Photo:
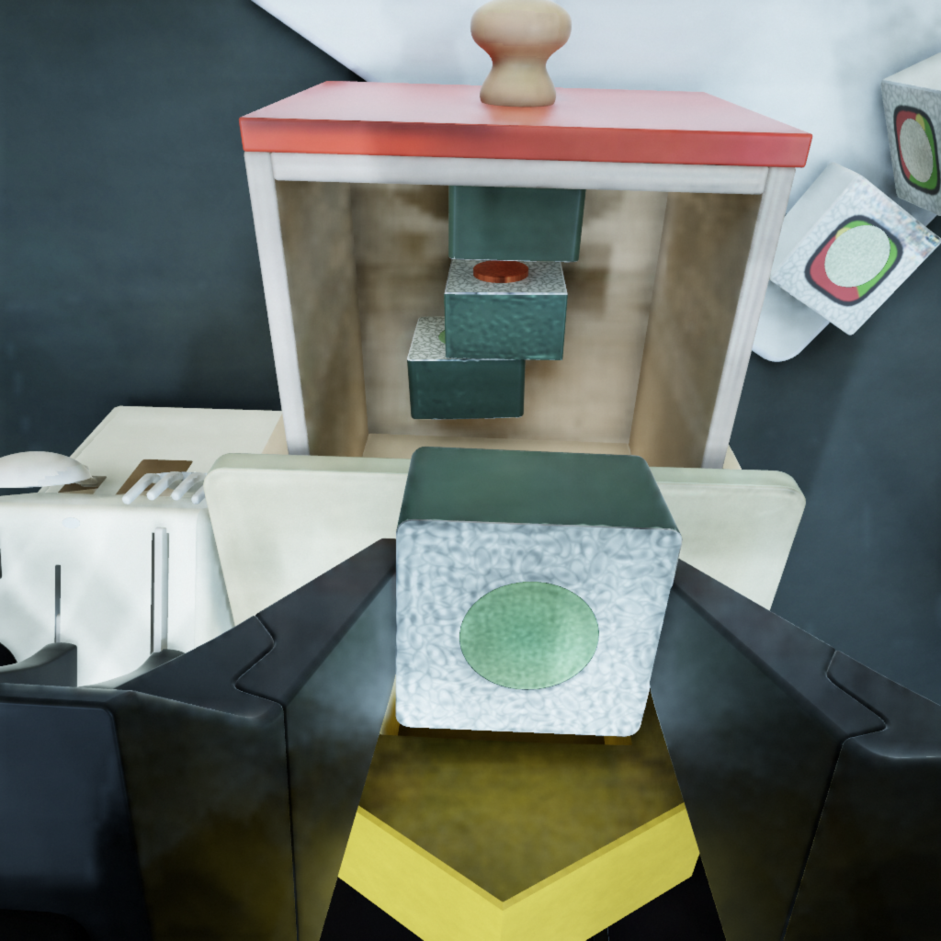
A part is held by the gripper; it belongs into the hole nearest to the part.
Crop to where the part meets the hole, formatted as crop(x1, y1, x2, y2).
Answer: crop(210, 451, 700, 941)
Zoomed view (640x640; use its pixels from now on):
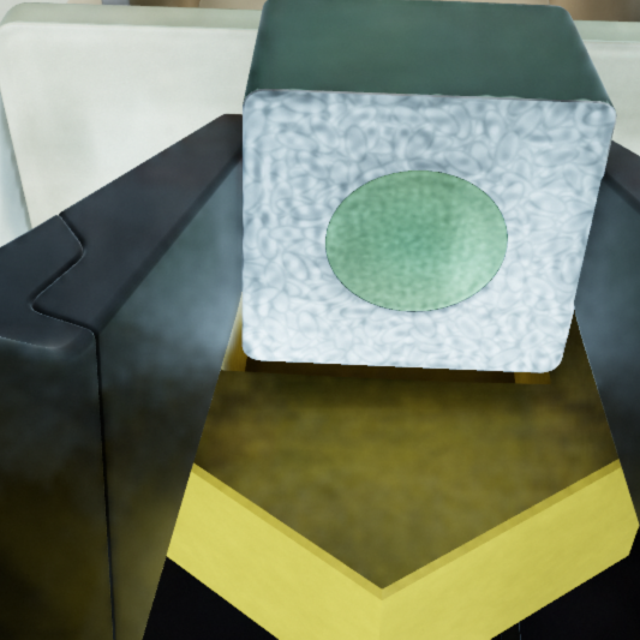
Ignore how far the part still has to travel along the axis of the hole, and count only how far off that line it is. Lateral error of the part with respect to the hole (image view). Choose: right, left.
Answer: Right
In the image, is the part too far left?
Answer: No
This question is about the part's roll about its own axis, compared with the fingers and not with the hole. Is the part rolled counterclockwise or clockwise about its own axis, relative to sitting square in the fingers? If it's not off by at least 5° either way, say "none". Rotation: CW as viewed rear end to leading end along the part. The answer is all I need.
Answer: none
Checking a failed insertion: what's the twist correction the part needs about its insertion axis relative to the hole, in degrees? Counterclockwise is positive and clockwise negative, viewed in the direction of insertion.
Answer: -2°
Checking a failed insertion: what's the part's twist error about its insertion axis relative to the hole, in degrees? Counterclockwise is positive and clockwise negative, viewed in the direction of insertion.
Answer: 2°
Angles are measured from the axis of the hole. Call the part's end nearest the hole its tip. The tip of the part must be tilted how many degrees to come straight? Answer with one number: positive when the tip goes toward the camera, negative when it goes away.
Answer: -7°
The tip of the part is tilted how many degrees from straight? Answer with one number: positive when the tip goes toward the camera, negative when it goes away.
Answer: +7°
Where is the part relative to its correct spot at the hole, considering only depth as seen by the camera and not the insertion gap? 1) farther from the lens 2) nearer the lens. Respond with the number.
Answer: 2
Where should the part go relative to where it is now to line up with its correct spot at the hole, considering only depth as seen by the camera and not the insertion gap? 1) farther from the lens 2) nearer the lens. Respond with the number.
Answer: 1
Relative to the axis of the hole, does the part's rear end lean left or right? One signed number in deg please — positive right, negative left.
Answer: +1
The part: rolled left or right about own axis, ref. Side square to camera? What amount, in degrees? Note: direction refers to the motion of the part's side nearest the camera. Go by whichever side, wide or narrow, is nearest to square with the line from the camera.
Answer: 6° right
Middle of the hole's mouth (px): (384, 293)
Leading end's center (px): (397, 301)
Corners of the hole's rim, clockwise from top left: (246, 216), (525, 228), (551, 387), (218, 371)
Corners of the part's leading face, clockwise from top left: (261, 238), (526, 249), (558, 375), (244, 363)
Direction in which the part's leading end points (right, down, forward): [-0.04, 0.89, 0.45]
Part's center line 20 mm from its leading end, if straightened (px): (405, 183)
